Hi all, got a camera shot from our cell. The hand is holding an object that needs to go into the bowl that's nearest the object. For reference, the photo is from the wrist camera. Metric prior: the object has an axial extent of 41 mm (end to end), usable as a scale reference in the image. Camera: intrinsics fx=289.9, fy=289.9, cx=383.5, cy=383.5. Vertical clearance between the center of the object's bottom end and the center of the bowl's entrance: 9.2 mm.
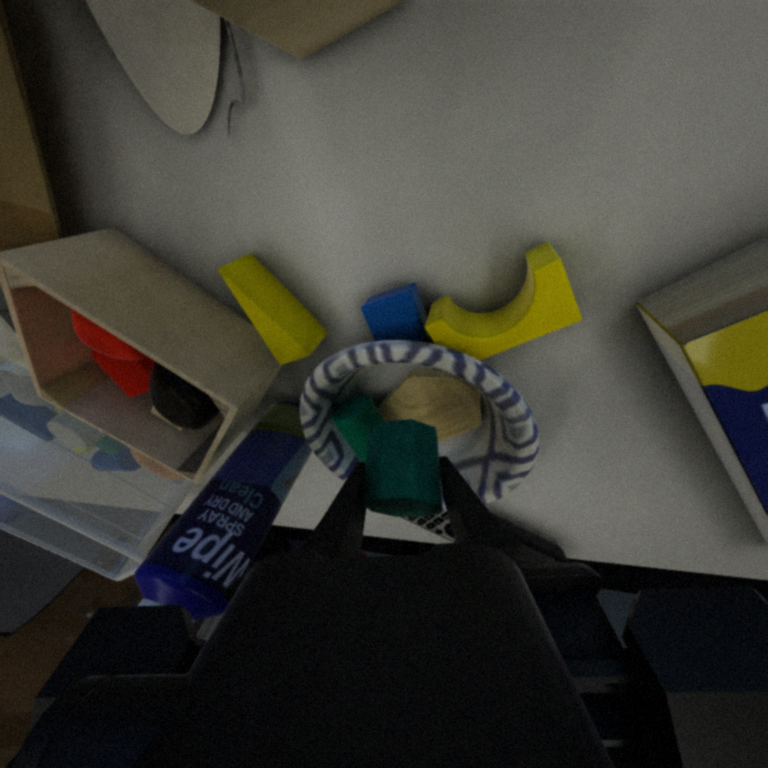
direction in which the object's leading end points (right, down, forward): [0.03, -0.81, 0.59]
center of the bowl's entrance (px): [406, 446]
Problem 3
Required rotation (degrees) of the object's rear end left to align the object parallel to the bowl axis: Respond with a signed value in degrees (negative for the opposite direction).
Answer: +13.2
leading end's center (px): [403, 435]
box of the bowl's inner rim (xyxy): [312, 362, 516, 504]
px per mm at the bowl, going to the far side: 1.0
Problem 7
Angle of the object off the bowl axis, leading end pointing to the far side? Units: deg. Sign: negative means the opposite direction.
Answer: -14.4
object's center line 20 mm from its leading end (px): [403, 469]
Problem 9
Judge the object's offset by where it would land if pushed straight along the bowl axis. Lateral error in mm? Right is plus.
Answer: -3.4 mm
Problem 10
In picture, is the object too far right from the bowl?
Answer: No
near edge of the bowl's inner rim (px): [426, 365]
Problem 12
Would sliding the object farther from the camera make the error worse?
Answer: No
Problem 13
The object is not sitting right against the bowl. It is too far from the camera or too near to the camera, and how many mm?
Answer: Too near to the camera, by 20.9 mm.
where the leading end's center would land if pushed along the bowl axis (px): [406, 423]
